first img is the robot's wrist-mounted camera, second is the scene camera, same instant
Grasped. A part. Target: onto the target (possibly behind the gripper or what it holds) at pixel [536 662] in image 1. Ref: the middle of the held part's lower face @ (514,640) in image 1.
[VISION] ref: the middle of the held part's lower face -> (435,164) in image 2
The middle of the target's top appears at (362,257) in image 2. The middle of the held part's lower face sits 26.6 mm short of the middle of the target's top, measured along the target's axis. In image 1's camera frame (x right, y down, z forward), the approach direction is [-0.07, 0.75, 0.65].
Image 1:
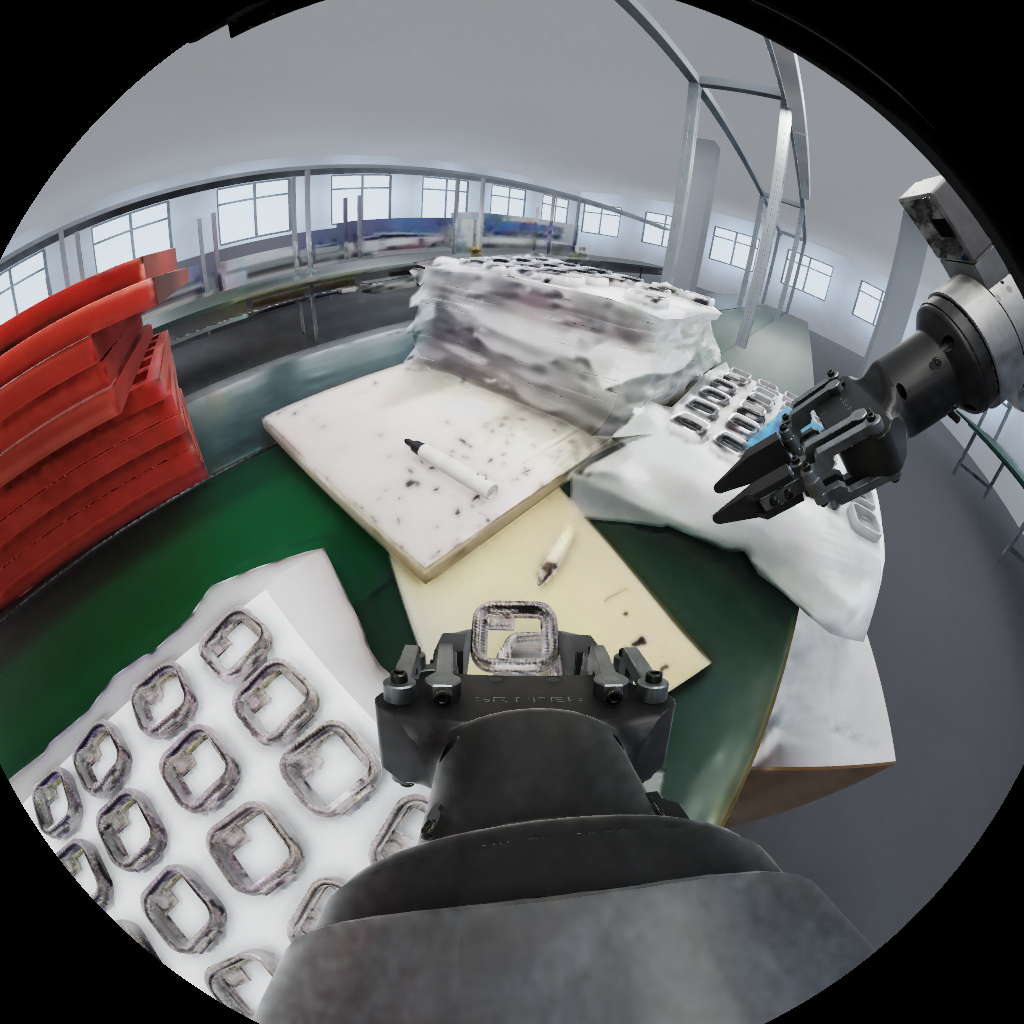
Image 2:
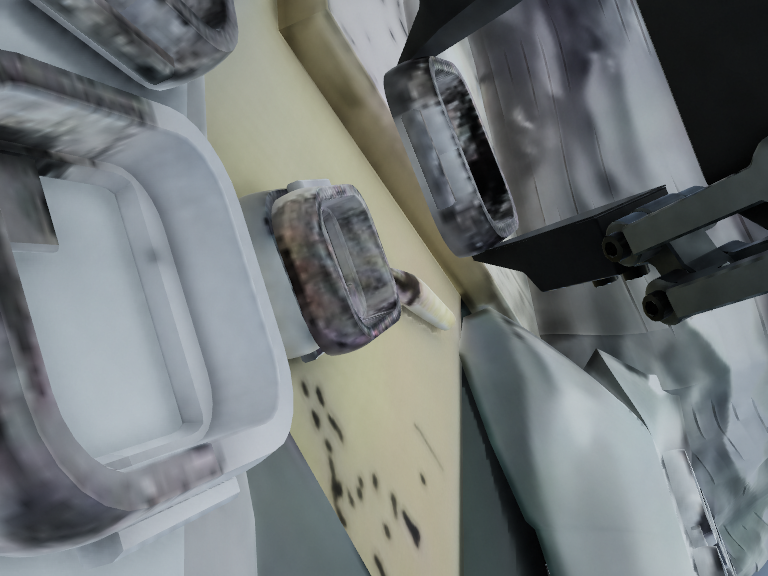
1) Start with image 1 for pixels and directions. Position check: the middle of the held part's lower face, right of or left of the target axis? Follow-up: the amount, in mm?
left, 15.9 mm
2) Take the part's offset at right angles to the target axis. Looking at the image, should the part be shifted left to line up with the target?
No
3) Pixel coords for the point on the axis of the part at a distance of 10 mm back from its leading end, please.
(515,632)
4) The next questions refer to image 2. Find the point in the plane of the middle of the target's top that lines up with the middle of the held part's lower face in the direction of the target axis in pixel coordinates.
(342,199)
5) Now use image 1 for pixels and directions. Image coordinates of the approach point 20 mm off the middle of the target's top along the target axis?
(540,647)
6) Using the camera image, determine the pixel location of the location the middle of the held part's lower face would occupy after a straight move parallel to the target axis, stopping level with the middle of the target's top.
(511,660)
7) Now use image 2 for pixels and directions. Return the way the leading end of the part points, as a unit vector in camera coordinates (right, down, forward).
[-0.88, 0.34, 0.34]
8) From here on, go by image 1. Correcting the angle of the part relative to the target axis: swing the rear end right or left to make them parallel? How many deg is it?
right, 1°
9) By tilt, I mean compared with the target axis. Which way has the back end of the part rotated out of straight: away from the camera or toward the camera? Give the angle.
Toward the camera, 4°
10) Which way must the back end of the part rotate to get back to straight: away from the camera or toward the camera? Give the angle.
Away from the camera, 4°
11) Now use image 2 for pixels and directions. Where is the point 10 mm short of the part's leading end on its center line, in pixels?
(470,148)
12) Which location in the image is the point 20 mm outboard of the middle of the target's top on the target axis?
(432,232)
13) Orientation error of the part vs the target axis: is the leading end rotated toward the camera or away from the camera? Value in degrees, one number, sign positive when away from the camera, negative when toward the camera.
4
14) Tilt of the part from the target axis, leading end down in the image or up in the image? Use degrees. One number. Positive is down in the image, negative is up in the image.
2
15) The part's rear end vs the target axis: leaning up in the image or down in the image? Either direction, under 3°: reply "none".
none
